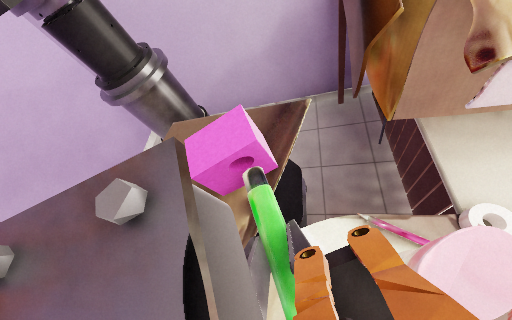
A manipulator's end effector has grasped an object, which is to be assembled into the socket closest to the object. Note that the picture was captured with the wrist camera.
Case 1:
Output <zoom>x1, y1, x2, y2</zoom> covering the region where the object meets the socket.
<zoom>190, 140, 310, 260</zoom>
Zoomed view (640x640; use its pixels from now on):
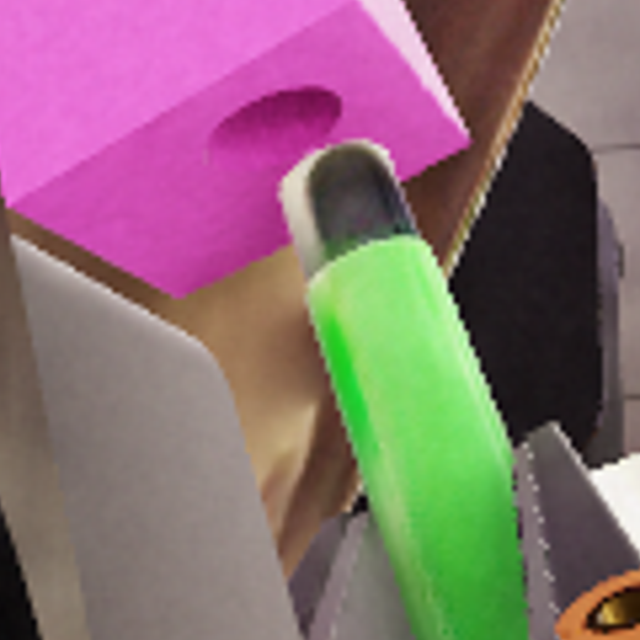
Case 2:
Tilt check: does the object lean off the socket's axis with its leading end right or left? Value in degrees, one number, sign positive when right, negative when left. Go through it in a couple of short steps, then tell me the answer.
Leading end at (329, 166)
50 mm back along its center line: (432, 453)
If it were straight, that would be at (440, 452)
The difference has a component of 8.0 px left
At about 7.3 px/mm, that's 8.0 / 7.3 = 1.1 mm
Its tail end leans asin(1.1 / 50) = 1° that way, so its leading end points right
=> 1
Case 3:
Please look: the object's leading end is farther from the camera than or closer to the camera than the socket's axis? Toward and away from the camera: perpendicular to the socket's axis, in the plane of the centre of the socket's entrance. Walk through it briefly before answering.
Leading end at (329, 166), socket at (273, 130)
Gap along the axis ≈ 8.3 mm
Pushed straight in, it lands at (314, 128)
Its miss has a component of 12.3 px farther from the camera
Scale that way ≈ 3.46 px/mm
Offset = 12.3 / 3.46 = 3.6 mm
=> Farther
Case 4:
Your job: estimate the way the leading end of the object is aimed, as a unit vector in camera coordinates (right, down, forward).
[-0.29, -0.75, 0.59]
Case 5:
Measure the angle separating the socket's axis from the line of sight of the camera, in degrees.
54
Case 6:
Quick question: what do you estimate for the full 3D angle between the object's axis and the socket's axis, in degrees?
1
